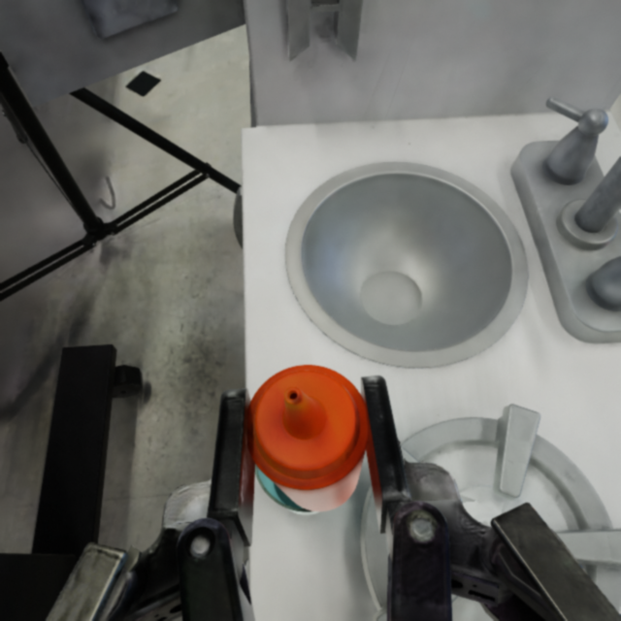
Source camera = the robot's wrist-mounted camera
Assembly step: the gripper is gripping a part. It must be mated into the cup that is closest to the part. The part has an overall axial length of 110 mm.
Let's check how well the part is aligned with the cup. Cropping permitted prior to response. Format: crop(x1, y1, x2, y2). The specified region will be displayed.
crop(190, 320, 480, 610)
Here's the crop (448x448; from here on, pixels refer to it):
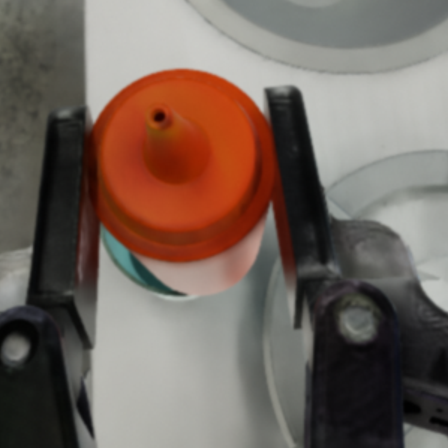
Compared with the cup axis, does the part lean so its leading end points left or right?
Right
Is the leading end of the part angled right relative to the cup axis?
Yes
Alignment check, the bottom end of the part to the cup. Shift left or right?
Left
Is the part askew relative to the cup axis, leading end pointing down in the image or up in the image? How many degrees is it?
1° up
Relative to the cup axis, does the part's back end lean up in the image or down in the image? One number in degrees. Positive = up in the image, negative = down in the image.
-1
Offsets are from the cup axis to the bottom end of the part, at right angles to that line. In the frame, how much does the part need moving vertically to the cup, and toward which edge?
7 mm, toward the top edge
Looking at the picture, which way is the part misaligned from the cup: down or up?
Down
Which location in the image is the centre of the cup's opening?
(179, 206)
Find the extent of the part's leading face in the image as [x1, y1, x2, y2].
[138, 168, 261, 295]
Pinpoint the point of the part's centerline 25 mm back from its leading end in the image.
(195, 214)
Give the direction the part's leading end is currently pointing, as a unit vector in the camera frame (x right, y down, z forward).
[0.06, 0.43, 0.90]
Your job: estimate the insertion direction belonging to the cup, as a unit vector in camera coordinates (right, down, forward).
[-0.01, 0.45, 0.89]
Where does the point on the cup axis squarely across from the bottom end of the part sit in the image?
(180, 205)
